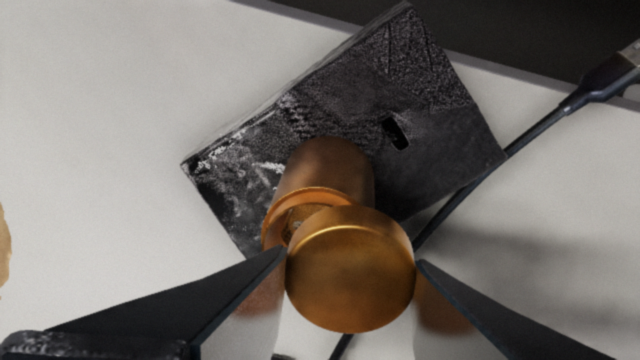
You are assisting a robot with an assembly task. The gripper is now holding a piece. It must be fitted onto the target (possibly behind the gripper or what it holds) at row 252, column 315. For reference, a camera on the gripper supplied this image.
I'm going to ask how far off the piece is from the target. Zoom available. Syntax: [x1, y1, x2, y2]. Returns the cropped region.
[120, 30, 450, 360]
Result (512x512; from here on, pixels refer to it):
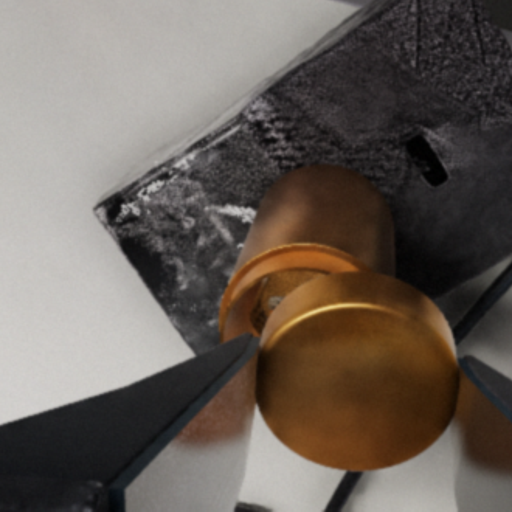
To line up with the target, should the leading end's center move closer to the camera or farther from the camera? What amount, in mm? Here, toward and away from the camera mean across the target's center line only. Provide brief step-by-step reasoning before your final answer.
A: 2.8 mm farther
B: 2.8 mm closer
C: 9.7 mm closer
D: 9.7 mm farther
Leading end at [356, 356], target at [303, 345]
Gap along the axis ≈ 7.1 mm
Pushed straight on, it lands at [358, 338]
Its miss has a component of 14.2 px closer to the camera
Scale that way ≈ 4.99 px/mm
Offset = 14.2 / 4.99 = 2.8 mm
Answer: A
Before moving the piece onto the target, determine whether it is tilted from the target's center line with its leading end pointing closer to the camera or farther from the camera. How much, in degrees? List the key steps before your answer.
Leading end at [356, 356]
10 mm back along its center line: [356, 390]
If it were straight, that would be at [355, 386]
The difference has a component of 4.2 px farther from the camera
At about 5.44 px/mm, that's 4.2 / 5.44 = 0.8 mm
Its tail end leans asin(0.8 / 10) = 5° that way, so its leading end points closer to the camera
Answer: closer, 5 deg
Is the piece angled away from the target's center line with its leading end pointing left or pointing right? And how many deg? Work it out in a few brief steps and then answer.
Leading end at [356, 356]
10 mm back along its center line: [356, 390]
If it were straight, that would be at [355, 386]
The difference has a component of 1.7 px right
At about 6.23 px/mm, that's 1.7 / 6.23 = 0.3 mm
Its tail end leans asin(0.3 / 10) = 2° that way, so its leading end points left
Answer: left, 2 deg
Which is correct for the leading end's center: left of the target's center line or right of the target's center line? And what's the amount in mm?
right, 9.5 mm
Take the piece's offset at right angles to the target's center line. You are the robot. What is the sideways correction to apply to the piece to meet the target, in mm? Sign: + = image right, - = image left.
-9.5 mm
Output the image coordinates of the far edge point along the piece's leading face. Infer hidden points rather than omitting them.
[345, 435]
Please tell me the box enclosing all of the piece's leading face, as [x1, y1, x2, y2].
[260, 270, 455, 436]
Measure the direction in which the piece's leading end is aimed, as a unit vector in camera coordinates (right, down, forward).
[0.06, -0.43, 0.90]
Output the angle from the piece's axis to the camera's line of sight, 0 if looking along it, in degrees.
33 deg
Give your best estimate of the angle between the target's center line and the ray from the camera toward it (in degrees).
28 deg
